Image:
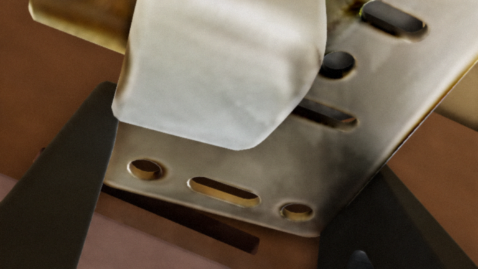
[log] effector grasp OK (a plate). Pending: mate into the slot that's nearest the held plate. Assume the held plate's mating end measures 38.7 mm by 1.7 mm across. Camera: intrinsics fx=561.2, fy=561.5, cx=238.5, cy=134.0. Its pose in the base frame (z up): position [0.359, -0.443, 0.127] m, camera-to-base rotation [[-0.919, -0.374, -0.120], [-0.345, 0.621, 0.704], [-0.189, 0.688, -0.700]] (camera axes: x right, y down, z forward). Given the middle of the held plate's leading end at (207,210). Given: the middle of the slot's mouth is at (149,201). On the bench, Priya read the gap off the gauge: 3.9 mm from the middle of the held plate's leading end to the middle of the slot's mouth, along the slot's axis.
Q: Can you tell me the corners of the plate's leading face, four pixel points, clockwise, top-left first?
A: (102,176), (305,232), (305,241), (99,185)
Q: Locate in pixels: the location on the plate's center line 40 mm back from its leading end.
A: (309,39)
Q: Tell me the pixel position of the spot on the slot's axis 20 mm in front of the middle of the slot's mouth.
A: (181,128)
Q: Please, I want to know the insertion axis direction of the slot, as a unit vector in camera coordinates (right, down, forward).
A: [-0.34, 0.62, 0.70]
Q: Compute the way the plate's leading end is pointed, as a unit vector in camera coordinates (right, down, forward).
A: [-0.34, 0.59, 0.73]
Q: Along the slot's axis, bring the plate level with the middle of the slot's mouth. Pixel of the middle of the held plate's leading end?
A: (200,222)
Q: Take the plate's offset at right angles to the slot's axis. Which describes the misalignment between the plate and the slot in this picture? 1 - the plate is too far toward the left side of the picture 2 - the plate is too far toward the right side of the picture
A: 2
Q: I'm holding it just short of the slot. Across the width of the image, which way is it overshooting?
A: To the right.
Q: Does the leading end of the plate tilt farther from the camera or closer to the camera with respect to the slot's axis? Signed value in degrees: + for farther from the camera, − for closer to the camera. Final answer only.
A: 2
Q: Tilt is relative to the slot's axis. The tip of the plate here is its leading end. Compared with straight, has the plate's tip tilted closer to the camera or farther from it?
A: Farther from the camera.
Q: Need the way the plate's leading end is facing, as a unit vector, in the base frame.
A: [0.00, 1.00, -0.04]
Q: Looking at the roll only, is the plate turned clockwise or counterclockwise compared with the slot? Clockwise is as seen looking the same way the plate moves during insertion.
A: Counterclockwise
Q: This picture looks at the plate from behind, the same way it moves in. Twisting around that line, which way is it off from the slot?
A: Counterclockwise.
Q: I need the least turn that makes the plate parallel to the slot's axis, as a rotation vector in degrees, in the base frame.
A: [2, 0, 0]
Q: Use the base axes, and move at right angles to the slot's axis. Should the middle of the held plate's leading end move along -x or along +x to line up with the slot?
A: +x
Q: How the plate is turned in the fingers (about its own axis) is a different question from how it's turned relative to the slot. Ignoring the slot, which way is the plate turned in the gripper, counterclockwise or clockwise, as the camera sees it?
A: It's turned clockwise in the gripper.
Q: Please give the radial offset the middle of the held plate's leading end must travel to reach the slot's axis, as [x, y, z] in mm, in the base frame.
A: [9.3, 0.0, -0.2]
